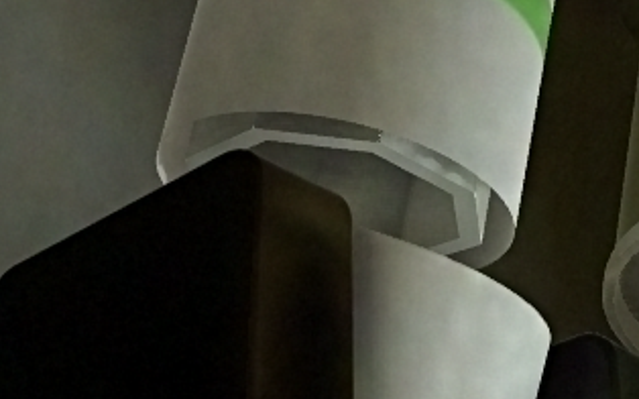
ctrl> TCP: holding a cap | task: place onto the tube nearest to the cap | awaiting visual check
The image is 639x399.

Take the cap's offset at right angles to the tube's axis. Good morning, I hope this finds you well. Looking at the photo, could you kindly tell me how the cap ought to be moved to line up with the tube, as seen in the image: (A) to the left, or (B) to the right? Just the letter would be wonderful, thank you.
A

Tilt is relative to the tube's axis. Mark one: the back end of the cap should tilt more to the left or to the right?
right

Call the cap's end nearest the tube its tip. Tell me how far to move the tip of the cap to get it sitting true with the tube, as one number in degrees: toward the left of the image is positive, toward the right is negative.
4°

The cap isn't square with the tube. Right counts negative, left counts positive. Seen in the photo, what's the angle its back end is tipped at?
4°

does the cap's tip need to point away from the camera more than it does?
yes

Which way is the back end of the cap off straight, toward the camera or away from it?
Away from the camera, by 7°.

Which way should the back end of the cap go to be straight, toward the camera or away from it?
Toward the camera, by 7°.

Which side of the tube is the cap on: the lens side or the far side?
the lens side

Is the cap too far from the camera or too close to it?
Too close to the camera, by 6.2 mm.
